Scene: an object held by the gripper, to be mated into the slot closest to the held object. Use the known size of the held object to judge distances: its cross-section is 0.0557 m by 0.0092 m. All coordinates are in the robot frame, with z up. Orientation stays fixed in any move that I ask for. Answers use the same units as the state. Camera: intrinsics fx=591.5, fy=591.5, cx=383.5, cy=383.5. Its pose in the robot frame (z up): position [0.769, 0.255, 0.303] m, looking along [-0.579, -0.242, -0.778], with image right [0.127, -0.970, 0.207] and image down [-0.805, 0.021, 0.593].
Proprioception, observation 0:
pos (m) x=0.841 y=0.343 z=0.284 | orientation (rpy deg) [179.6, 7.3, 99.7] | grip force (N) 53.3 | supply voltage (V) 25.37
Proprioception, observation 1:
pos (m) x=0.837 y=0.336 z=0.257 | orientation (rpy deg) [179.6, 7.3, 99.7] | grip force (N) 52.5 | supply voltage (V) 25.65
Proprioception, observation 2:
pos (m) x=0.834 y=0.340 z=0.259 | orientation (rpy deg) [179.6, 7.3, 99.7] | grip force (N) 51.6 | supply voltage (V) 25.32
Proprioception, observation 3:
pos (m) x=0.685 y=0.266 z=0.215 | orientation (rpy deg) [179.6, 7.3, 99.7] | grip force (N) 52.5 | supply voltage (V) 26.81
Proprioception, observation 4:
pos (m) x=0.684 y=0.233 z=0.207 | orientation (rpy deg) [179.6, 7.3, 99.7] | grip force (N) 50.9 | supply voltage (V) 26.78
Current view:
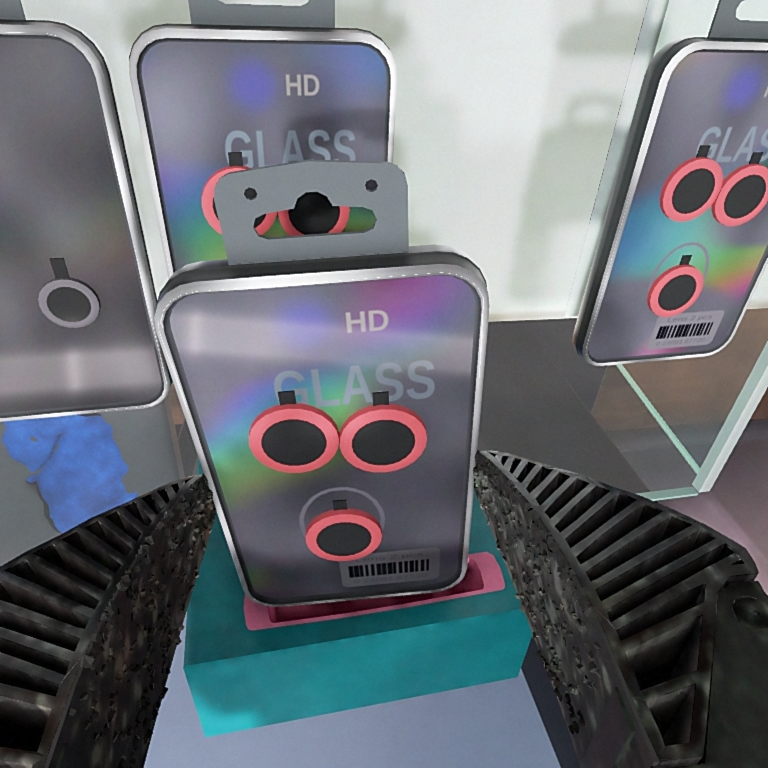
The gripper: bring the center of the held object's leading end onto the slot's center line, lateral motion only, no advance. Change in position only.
x=0.000 y=-0.005 z=0.000

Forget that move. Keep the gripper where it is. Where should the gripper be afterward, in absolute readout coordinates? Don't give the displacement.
x=0.684 y=0.233 z=0.207
